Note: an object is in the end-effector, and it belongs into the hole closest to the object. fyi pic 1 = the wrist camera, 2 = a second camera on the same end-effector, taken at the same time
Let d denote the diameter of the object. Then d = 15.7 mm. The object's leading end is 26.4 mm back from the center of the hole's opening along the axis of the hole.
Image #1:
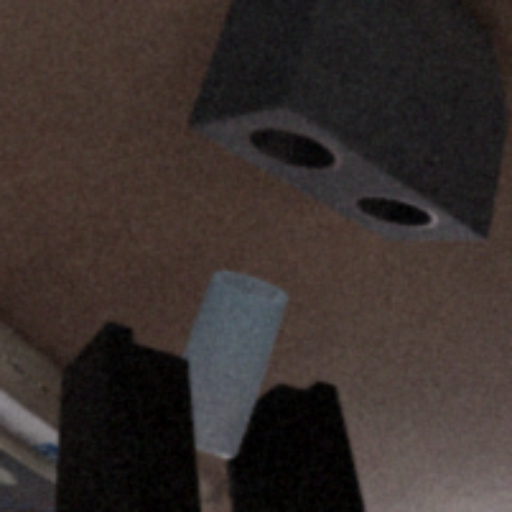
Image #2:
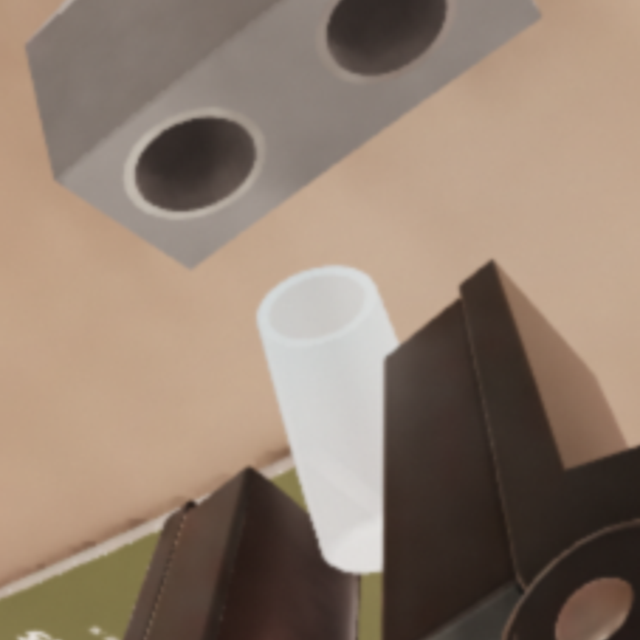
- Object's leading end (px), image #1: (249, 286)
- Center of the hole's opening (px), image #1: (291, 149)
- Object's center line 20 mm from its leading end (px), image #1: (216, 384)
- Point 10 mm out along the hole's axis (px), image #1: (277, 197)
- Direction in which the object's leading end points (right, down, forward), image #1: [0.33, -0.82, 0.46]
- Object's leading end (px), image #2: (317, 308)
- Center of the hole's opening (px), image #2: (195, 166)
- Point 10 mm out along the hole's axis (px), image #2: (216, 216)
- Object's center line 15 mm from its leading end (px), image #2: (350, 407)
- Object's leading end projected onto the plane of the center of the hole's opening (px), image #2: (252, 166)
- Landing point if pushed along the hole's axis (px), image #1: (288, 163)
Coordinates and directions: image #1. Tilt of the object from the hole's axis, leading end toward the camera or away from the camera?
Away
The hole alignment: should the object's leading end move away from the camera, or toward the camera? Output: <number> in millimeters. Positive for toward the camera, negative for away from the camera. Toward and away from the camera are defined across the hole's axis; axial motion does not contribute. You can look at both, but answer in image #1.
+9
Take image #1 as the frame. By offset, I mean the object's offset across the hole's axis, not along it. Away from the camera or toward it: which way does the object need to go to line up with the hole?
toward
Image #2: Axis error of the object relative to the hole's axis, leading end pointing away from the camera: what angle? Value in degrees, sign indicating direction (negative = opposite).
+3.0
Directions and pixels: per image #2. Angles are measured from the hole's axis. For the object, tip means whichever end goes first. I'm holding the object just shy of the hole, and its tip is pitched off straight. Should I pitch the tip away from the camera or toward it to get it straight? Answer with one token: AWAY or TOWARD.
TOWARD
